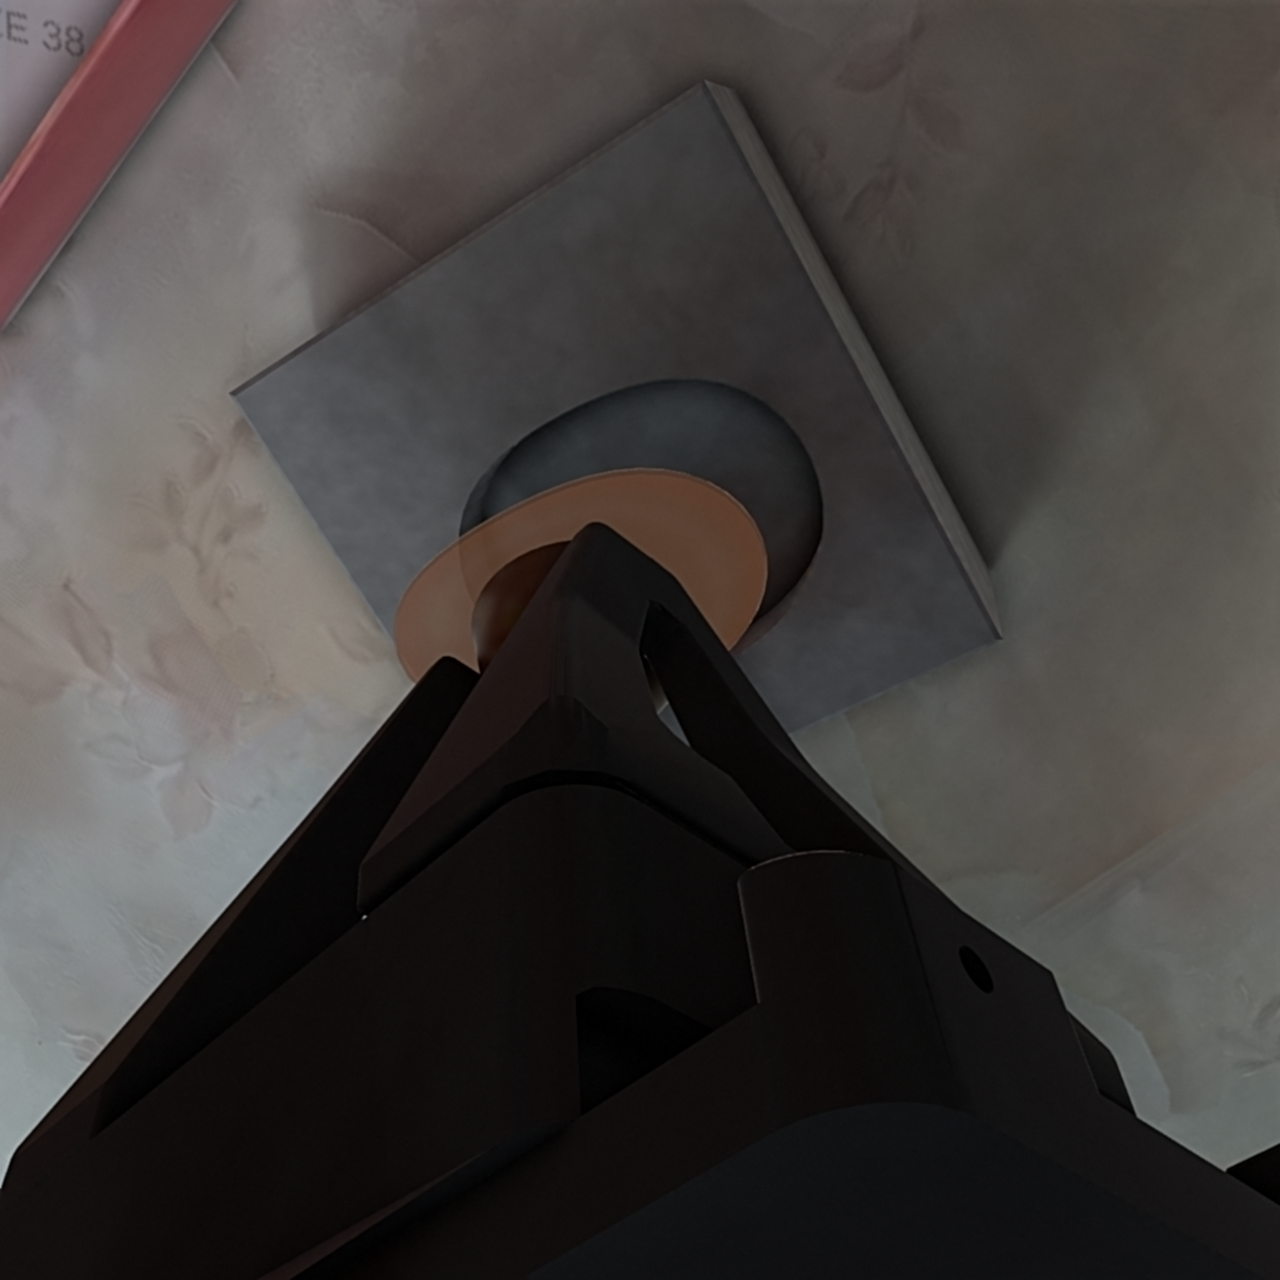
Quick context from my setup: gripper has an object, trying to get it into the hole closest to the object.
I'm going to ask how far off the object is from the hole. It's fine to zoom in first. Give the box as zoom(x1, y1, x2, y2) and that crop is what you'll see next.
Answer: zoom(220, 150, 920, 850)
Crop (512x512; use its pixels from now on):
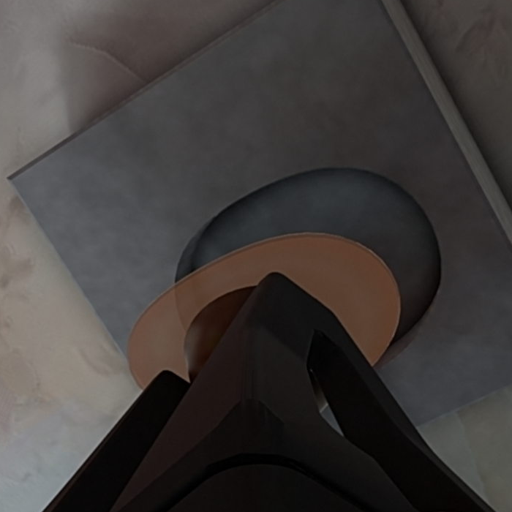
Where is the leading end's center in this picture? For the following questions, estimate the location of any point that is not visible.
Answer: (263, 333)
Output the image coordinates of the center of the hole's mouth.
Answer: (304, 283)
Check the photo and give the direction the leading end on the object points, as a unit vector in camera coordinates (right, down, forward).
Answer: [-0.12, -0.67, 0.73]
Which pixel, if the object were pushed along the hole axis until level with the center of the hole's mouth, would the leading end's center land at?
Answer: (275, 316)
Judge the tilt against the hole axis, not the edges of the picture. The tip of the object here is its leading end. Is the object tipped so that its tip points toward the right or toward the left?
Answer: Its tip points toward the left.
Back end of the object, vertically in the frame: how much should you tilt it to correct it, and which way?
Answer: 22°, up
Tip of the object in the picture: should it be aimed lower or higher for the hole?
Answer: lower
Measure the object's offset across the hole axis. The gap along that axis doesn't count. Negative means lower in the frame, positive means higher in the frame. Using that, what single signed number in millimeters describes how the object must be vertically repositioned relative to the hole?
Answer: +7 mm
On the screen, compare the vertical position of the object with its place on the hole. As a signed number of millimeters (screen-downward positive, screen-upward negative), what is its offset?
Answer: +7 mm
